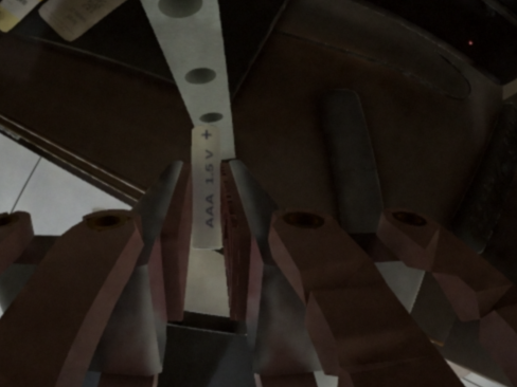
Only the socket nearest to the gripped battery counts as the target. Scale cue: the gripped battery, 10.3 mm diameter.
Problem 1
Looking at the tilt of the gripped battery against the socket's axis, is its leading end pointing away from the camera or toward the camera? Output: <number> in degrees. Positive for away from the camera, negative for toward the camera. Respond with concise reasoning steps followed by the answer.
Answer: If it were straight, the gripped battery would be seen about 68° from end-on
It's seen about 66° from end-on
Its back end leans 68 - 66 = 2° toward the camera, so its leading end points away from the camera
Answer: 2
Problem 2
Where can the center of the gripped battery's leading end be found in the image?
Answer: [206, 126]
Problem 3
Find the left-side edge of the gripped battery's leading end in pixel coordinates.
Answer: [192, 127]
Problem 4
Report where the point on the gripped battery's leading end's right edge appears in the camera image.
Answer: [220, 126]
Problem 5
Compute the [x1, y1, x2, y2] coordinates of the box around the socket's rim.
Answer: [184, 67, 216, 84]
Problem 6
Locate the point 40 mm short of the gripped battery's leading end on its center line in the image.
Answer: [206, 236]
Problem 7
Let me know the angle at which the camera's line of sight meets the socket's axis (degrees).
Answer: 58 deg
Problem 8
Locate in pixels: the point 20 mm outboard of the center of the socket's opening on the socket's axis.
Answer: [206, 123]
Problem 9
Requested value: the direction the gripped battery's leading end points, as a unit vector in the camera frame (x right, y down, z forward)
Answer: [0.00, -0.99, 0.13]
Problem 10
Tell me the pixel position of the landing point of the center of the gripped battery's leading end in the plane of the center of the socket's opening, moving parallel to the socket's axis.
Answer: [200, 79]
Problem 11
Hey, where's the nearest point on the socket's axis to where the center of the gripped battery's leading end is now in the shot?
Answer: [206, 124]
